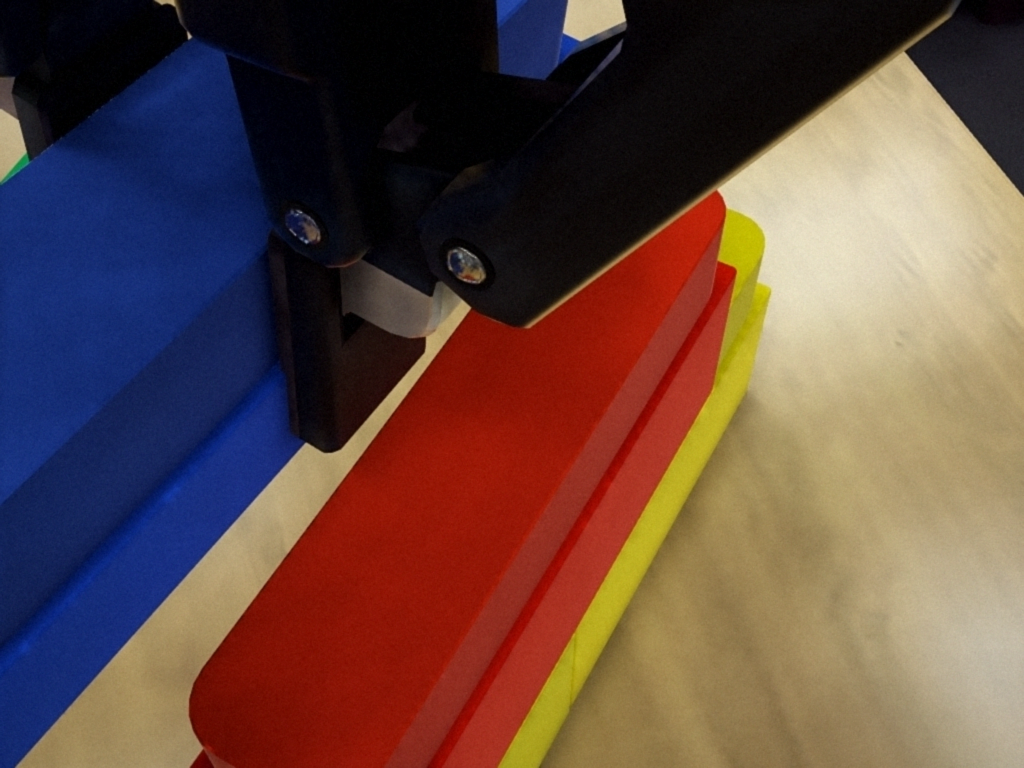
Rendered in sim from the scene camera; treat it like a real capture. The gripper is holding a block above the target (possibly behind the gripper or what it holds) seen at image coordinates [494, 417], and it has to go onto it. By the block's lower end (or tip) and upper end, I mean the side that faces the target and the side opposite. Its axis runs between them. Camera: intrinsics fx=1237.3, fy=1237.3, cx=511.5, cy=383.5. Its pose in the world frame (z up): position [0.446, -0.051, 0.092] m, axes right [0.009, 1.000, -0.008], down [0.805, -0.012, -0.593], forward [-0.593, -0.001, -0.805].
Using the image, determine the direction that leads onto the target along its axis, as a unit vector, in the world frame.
[0.00, 0.00, -1.00]
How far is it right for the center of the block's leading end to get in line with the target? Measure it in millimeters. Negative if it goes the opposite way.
+32.8
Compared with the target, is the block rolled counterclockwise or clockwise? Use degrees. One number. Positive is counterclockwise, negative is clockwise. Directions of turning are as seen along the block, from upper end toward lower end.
-3
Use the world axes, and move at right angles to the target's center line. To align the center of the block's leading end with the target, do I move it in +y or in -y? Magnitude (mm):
+y, 33.3 mm
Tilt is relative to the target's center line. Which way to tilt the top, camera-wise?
Away from the camera.
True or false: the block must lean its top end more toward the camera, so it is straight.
False
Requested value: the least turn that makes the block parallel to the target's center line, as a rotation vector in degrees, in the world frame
[6, -1, 0]
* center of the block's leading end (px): x=250, y=347
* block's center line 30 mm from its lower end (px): x=232, y=195
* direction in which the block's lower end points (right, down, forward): [-0.10, 0.58, 0.81]
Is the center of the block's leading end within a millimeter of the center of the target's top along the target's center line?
no
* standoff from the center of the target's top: 18.1 mm
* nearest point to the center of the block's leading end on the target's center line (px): x=491, y=342
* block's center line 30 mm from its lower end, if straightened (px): x=205, y=190
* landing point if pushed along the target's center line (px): x=271, y=422
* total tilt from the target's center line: 6°
